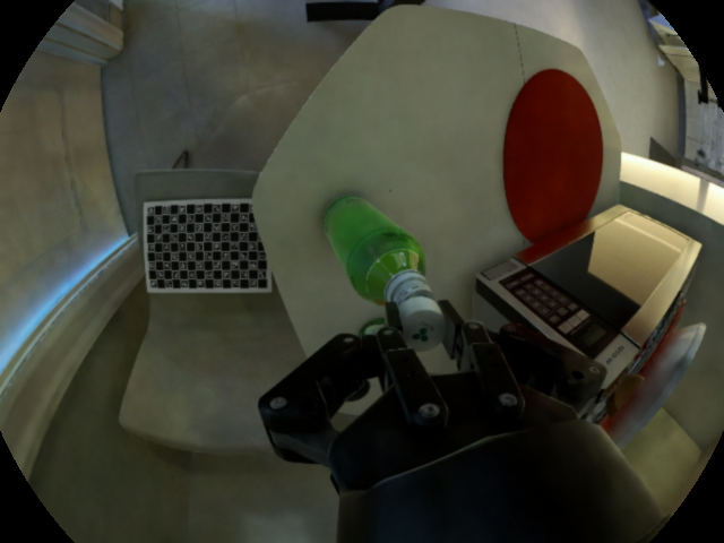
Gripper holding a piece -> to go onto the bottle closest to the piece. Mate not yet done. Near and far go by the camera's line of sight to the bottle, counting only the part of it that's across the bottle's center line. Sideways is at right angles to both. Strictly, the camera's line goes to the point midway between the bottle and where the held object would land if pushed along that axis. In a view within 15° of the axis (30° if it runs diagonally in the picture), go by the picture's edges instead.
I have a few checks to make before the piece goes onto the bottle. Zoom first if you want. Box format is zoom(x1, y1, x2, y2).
zoom(340, 250, 460, 370)
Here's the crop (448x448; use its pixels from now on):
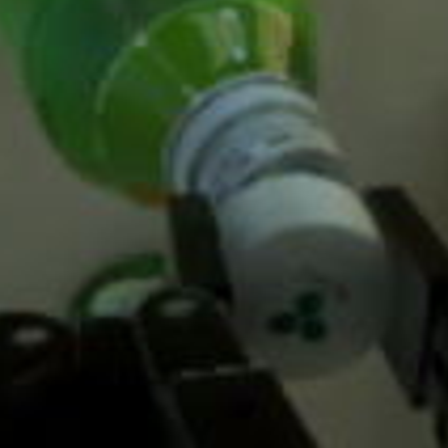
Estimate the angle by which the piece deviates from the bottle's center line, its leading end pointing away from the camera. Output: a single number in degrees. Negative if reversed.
16
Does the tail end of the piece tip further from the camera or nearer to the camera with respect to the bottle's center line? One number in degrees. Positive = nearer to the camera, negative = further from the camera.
16
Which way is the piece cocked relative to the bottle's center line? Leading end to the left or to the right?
Right
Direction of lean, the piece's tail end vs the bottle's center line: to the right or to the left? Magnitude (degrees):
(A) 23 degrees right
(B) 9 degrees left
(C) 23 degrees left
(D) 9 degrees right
B
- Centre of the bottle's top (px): (291, 209)
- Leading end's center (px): (288, 252)
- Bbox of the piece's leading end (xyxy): [199, 171, 375, 326]
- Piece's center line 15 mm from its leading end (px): (303, 299)
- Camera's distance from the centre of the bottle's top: 18.0 cm
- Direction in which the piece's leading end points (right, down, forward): [0.02, -0.34, 0.94]
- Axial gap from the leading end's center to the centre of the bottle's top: 9.4 mm
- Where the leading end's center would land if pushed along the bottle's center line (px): (265, 221)
